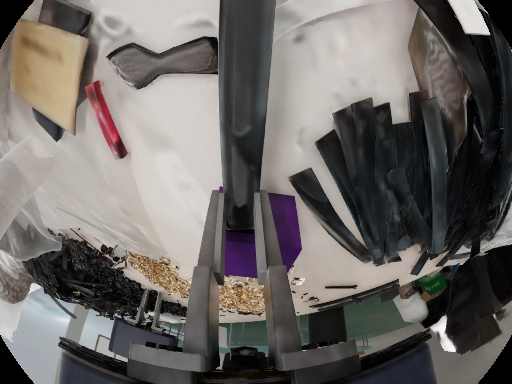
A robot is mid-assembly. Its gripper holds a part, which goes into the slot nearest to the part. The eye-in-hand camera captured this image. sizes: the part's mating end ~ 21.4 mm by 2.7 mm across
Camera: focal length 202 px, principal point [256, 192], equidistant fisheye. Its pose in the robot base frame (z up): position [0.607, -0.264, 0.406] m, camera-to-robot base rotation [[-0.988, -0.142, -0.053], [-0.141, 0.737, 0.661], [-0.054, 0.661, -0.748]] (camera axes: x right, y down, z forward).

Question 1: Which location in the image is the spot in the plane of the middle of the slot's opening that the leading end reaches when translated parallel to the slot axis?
[241, 229]
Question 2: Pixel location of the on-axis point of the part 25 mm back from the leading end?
[241, 204]
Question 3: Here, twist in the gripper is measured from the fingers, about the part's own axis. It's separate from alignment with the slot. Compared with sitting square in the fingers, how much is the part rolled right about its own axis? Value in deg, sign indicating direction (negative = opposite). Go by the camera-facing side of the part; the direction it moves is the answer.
2
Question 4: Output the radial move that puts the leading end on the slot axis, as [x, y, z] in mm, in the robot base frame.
[0.2, 0.0, 0.5]
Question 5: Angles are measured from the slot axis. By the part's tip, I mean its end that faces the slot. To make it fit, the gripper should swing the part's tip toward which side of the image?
Left
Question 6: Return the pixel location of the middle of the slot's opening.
[240, 229]
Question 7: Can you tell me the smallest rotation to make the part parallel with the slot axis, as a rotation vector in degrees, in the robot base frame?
[1, 0, -5]
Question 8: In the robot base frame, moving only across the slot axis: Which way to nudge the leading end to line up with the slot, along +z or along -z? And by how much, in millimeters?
0.5 mm +z
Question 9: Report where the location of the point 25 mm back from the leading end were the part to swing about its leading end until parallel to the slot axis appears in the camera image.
[244, 203]
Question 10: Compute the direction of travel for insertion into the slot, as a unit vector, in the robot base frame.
[0.00, 1.00, 0.00]
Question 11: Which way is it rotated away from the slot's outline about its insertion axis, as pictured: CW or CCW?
CCW
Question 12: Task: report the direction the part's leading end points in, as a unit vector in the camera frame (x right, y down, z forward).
[-0.06, 0.73, 0.68]
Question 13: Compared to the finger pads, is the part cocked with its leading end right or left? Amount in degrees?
1° left
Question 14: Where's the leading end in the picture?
[241, 228]
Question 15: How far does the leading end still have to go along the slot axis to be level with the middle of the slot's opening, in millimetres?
1.4 mm
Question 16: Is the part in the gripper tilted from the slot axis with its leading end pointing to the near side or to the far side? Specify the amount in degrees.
1° to the far side
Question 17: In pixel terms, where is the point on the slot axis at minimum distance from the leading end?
[240, 228]
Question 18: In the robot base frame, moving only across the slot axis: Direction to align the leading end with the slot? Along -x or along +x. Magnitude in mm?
0.2 mm +x
